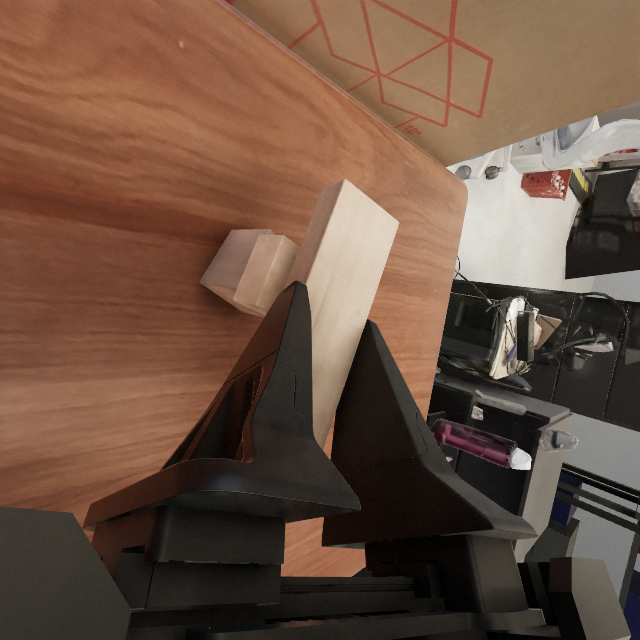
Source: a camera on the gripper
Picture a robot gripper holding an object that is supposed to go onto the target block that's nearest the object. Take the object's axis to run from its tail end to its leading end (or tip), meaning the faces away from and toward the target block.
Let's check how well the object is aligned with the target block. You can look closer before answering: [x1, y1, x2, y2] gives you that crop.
[90, 140, 480, 530]
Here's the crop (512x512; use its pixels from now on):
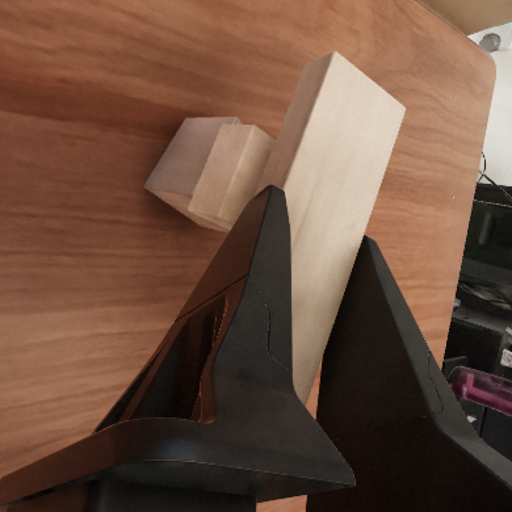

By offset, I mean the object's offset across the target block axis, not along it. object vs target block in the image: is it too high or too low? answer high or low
low

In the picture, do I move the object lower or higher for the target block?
Move it higher in the picture.

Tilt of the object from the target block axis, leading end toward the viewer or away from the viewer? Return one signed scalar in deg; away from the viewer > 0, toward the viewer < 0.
13

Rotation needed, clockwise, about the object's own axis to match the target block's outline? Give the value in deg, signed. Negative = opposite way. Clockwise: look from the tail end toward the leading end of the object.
-1

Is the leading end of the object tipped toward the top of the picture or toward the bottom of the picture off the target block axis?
Down

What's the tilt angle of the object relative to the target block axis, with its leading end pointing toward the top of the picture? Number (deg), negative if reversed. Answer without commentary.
-6
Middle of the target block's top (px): (270, 190)
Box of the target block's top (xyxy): [216, 122, 316, 251]
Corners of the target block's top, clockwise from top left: (255, 122), (316, 168), (284, 251), (216, 217)
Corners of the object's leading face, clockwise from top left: (304, 63), (373, 115), (275, 395), (184, 372)
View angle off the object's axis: 33°
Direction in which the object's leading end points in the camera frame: [-0.57, -0.05, 0.82]
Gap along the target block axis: 11.4 mm
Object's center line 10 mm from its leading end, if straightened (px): (316, 235)
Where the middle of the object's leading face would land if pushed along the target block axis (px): (263, 223)
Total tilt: 14°
